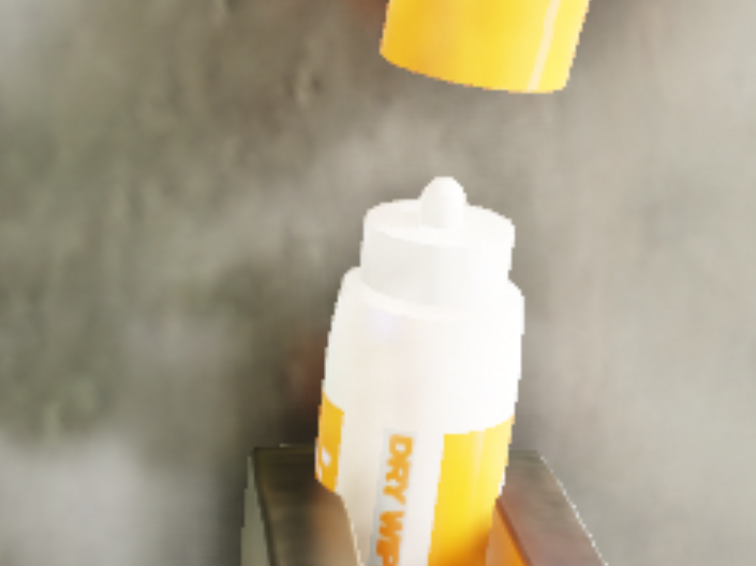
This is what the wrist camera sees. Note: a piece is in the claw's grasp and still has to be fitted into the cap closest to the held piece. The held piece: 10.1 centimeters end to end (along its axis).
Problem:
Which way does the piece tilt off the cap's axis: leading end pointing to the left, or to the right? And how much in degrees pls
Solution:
Left, 5.0 degrees
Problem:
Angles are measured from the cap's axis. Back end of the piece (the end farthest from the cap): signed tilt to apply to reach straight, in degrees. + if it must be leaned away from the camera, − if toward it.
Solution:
-2.1°
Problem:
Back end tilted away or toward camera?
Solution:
away
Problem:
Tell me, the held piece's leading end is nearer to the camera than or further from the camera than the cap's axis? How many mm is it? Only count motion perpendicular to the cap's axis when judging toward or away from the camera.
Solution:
Nearer, 0.4 mm
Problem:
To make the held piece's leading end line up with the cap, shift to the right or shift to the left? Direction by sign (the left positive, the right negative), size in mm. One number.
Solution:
-0.2
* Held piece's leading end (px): [445, 178]
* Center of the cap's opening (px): [472, 66]
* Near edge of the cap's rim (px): [469, 83]
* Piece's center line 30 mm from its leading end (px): [405, 492]
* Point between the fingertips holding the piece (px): [382, 535]
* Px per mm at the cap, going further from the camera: 2.3
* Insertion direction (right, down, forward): [0.14, -0.88, -0.45]
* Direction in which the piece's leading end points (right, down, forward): [0.04, -0.88, -0.47]
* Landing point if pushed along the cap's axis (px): [470, 67]
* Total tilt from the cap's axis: 5.4 degrees
